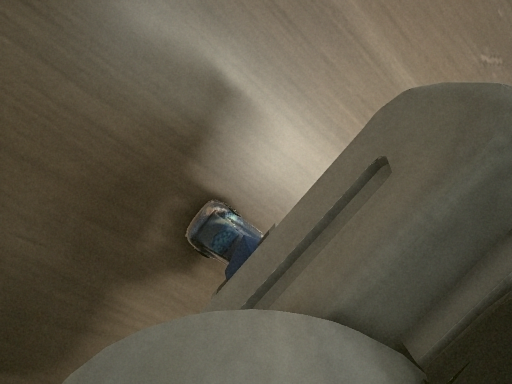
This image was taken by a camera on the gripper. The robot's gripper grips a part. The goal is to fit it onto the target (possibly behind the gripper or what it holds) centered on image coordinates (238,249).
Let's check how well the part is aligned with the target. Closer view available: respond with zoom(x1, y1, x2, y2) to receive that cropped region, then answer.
zoom(190, 200, 290, 300)
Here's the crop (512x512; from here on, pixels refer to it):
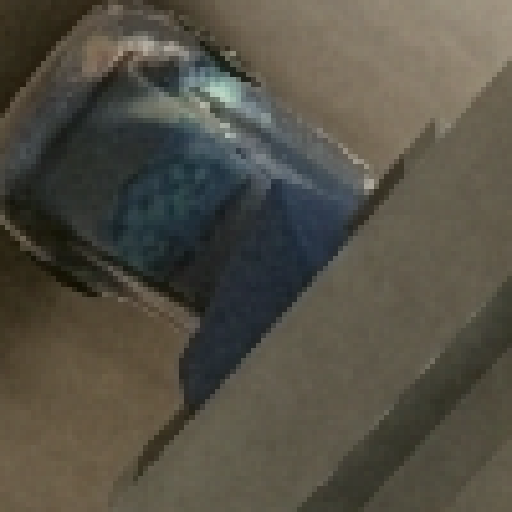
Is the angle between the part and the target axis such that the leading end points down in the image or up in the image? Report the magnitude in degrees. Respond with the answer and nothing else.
up, 5°
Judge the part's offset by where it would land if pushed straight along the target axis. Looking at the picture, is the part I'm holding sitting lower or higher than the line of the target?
lower
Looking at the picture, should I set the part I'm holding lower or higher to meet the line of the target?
higher
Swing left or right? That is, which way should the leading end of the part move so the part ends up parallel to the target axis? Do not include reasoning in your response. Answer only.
left
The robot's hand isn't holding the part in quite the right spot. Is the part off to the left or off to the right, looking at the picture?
It's off to the right.
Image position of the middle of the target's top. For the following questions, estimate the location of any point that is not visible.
[250, 254]
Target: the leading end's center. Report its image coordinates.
[324, 306]
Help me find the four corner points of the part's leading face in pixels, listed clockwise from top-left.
[274, 174], [473, 247], [372, 429], [174, 365]
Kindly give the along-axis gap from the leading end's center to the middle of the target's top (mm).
12 mm
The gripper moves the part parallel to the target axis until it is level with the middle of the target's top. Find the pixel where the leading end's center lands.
[293, 262]
